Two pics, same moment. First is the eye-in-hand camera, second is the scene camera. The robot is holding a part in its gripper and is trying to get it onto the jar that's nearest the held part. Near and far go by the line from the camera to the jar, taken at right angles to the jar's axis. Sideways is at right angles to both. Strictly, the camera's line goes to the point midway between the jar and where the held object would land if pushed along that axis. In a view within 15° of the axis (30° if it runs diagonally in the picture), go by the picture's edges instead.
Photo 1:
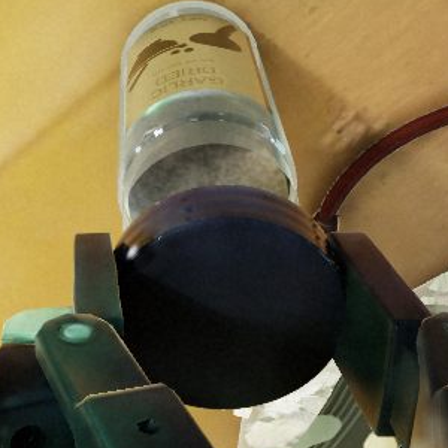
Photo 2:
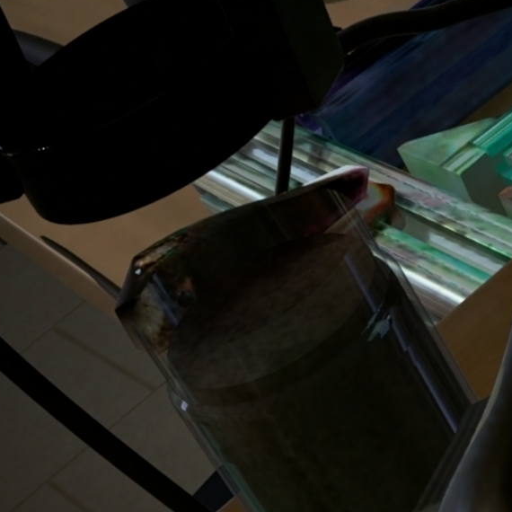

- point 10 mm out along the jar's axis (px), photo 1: (210, 225)
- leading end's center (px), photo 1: (219, 282)
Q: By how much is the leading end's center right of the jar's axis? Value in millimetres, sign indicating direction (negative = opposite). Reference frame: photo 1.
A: 0.3
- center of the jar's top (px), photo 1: (207, 201)
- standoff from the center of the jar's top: 33.3 mm
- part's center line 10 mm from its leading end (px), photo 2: (131, 78)
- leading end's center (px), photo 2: (166, 133)
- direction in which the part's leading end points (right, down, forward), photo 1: [0.08, -0.52, 0.85]
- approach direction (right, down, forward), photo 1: [0.07, -0.55, 0.83]
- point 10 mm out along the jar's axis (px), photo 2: (239, 259)
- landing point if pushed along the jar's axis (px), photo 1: (207, 194)
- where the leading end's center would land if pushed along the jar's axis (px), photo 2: (271, 300)
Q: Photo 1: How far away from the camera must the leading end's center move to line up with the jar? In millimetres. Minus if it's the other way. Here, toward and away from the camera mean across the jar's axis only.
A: 1.9
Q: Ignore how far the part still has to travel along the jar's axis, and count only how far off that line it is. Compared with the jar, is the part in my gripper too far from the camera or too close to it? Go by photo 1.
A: It's too close to the camera.
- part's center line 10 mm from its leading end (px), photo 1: (223, 312)
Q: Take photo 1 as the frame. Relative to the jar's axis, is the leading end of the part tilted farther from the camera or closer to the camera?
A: farther
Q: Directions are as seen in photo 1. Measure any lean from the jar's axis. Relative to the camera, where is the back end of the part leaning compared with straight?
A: Toward the camera
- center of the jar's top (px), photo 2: (269, 307)
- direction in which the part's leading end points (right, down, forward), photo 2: [0.42, 0.76, 0.50]
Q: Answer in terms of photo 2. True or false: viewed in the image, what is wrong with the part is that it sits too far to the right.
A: True
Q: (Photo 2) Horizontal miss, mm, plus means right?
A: 0.8 mm
